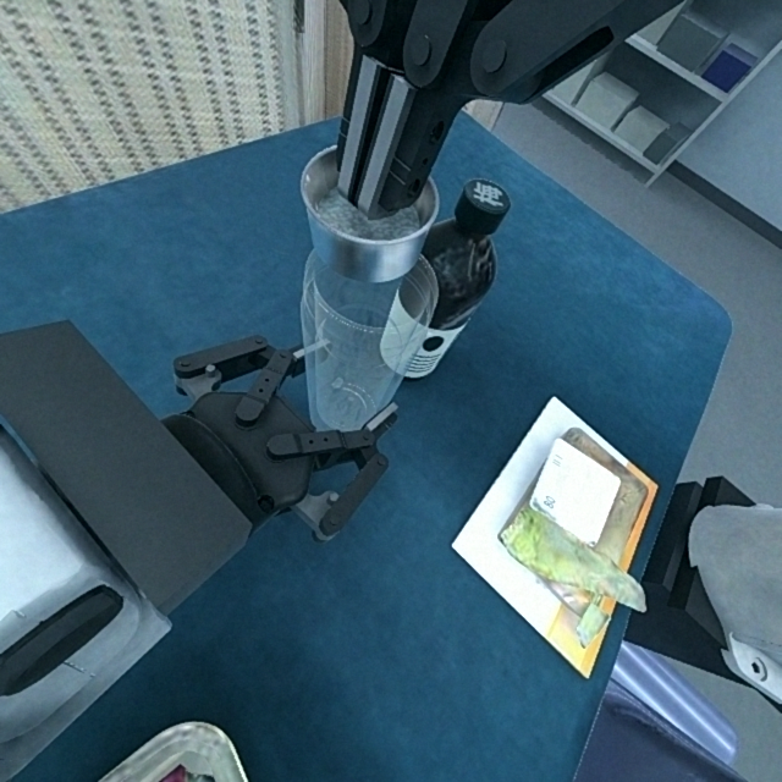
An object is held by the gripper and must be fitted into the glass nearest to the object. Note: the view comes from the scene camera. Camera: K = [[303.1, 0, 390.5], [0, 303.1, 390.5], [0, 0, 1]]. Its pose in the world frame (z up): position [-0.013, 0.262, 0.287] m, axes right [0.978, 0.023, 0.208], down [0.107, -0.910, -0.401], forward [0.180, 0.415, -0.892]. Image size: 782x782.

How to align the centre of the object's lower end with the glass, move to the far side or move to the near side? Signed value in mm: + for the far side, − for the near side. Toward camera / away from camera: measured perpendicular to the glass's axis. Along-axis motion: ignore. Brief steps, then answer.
Lower end at (367, 237), glass at (374, 277)
Gap along the axis ≈ 11.3 mm
Pushed straight in, it lands at (364, 258)
Its miss has a component of 16.0 px to the far side
Scale that way ≈ 1.6 px/mm
Offset = 16.0 / 1.6 = 10.0 mm
Answer: -10.0
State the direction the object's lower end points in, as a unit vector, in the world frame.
[0.06, 0.08, -1.00]
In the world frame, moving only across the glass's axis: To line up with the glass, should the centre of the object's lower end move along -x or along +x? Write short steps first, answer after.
Move right ≈ 6.3 mm, along [1.00, -0.09, 0.00]
Move to the far side ≈ -10.0 mm, along [0.09, 1.00, 0.00]
x: 6.3 × 1.0 + -10.0 × 0.09 = 5.4 mm
Answer: +x
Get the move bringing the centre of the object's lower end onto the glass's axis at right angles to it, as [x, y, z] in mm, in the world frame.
[5.4, -10.5, 0.0]
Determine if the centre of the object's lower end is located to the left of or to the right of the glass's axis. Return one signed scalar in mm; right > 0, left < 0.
-6.3
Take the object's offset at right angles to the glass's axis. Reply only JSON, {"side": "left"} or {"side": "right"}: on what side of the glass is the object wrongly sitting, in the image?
{"side": "left"}
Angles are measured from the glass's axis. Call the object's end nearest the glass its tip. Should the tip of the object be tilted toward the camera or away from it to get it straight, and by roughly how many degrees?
Toward the camera, 5°
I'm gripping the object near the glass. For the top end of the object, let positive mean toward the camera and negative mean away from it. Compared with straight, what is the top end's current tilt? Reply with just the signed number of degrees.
5
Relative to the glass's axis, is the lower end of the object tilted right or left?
Right
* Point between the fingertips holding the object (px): (375, 185)
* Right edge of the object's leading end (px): (421, 249)
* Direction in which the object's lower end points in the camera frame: [-0.15, 0.34, 0.93]
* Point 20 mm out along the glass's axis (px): (383, 240)
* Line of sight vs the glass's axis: 45 deg
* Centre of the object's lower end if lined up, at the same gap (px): (379, 257)
